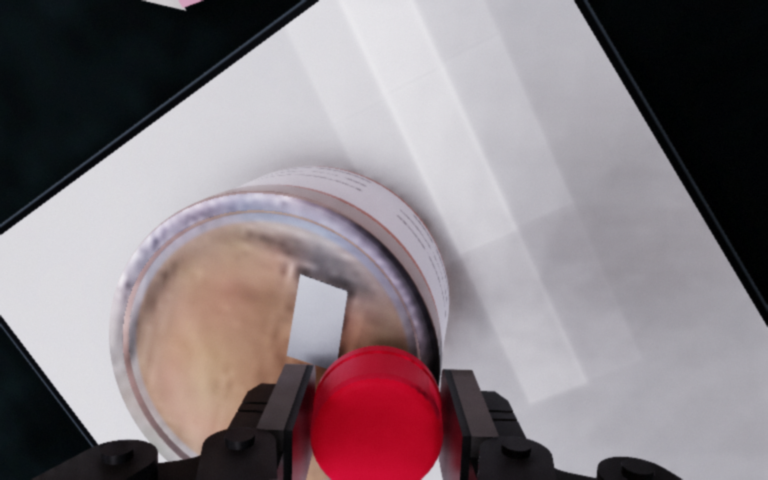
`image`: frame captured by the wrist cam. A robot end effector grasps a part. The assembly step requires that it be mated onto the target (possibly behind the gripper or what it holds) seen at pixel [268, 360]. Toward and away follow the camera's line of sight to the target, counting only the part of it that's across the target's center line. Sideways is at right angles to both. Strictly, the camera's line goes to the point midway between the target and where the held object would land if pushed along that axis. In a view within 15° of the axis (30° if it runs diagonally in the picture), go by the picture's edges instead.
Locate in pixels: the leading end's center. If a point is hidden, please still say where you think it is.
(377, 405)
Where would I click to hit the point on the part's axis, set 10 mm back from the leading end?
(376, 427)
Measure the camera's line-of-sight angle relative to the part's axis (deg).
29
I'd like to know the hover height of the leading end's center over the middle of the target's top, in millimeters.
6.6
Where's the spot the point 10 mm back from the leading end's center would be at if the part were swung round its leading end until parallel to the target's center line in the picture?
(370, 426)
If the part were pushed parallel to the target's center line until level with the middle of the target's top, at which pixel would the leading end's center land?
(381, 392)
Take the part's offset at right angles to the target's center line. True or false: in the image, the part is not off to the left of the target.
True
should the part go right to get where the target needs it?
no
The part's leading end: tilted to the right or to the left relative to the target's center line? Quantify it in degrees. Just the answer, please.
8° left
